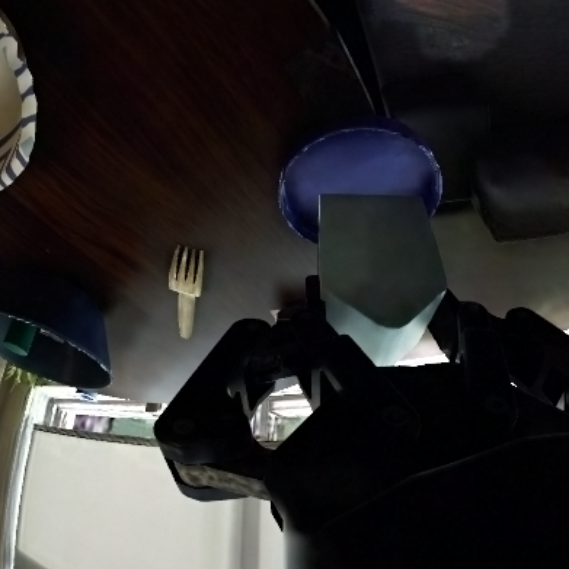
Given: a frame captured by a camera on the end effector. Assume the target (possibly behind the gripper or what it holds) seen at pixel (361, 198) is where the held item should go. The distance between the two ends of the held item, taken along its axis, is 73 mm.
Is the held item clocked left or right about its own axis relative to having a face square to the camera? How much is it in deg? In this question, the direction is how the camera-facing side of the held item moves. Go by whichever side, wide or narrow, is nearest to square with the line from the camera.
13° right
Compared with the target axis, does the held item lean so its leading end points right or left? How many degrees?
1° left
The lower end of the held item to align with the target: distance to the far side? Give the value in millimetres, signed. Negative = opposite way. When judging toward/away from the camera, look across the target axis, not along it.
-4
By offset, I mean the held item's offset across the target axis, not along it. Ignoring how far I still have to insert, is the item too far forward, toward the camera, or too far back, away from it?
It's too far back.
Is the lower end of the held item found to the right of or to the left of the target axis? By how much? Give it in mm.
0 mm
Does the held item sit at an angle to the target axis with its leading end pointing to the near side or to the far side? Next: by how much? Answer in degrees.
0°
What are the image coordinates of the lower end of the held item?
(365, 230)
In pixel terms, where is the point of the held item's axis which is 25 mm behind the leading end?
(371, 267)
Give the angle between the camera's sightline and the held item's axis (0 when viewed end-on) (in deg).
46
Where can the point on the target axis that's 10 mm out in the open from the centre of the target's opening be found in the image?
(363, 210)
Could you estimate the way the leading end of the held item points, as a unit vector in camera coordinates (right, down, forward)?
[-0.02, -0.82, 0.57]
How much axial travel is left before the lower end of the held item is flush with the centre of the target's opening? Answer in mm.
22 mm
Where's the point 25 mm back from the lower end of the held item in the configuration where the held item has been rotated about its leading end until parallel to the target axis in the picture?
(370, 266)
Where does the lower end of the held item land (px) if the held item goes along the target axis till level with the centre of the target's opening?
(362, 203)
